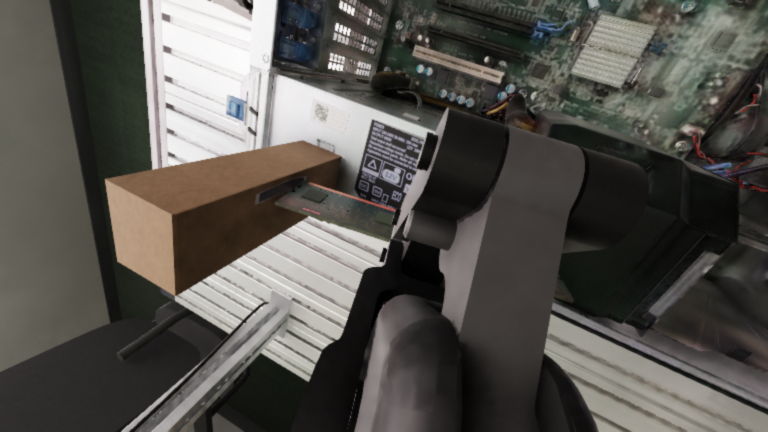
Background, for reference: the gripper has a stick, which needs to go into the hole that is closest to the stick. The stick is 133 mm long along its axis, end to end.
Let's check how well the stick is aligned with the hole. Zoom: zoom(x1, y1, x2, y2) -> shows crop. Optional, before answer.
zoom(220, 120, 420, 320)
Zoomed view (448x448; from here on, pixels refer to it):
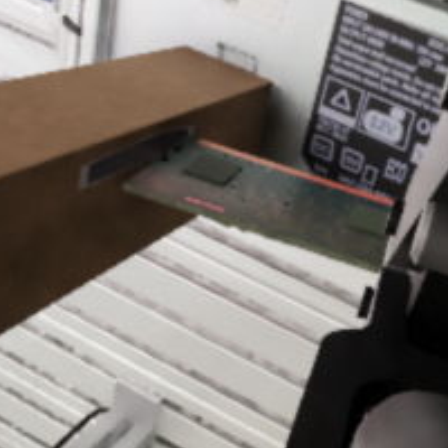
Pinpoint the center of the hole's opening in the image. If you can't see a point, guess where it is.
(142, 151)
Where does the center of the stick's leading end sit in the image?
(159, 159)
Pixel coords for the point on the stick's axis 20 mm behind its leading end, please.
(246, 188)
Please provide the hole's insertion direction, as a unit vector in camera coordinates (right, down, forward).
[-0.89, -0.40, 0.20]
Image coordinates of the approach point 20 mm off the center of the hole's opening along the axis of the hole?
(221, 187)
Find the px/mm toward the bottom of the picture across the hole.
4.6
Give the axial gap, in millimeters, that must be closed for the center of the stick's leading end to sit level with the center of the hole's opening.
4.3 mm
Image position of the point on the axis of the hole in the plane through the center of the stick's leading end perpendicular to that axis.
(159, 159)
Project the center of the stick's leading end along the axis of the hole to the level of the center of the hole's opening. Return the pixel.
(142, 152)
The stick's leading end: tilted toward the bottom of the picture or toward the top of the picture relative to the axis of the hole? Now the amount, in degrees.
6° down
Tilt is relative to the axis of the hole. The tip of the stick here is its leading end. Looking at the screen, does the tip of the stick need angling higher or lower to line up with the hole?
Higher
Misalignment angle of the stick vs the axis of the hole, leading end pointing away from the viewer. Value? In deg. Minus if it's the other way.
-8
